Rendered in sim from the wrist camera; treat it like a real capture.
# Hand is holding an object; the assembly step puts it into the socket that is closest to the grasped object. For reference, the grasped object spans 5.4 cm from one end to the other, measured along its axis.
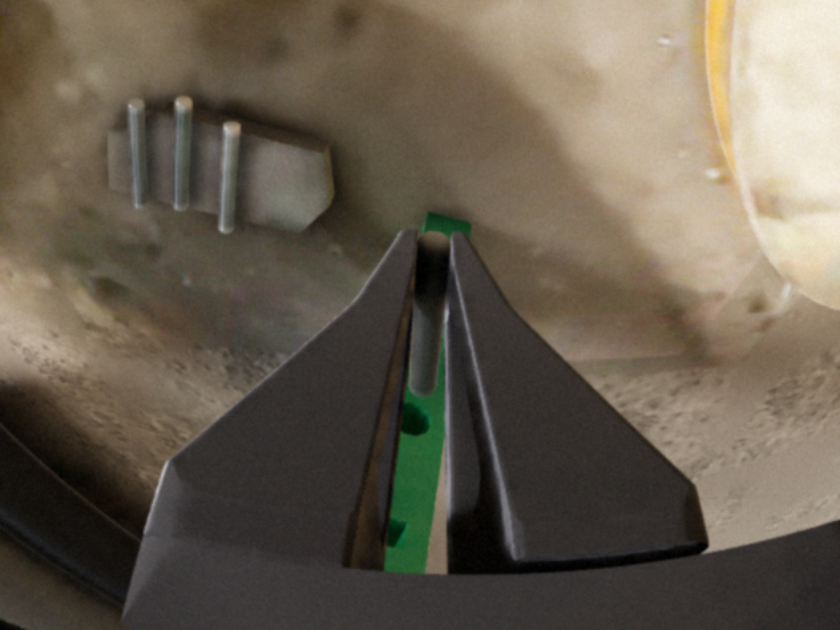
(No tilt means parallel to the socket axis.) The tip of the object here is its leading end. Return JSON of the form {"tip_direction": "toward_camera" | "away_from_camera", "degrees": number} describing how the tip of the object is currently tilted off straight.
{"tip_direction": "away_from_camera", "degrees": 6}
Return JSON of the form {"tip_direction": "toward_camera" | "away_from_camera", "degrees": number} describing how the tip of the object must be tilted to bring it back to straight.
{"tip_direction": "toward_camera", "degrees": 6}
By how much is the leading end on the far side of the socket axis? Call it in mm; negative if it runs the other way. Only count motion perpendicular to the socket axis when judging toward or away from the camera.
-0.3
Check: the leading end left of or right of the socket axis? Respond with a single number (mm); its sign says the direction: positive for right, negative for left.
-0.5
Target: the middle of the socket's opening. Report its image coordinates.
(412, 418)
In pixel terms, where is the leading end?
(422, 389)
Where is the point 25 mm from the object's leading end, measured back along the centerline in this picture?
(426, 331)
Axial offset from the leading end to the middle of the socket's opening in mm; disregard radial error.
15.2 mm
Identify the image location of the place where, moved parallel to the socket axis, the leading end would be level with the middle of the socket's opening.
(410, 419)
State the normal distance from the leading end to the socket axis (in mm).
0.6 mm
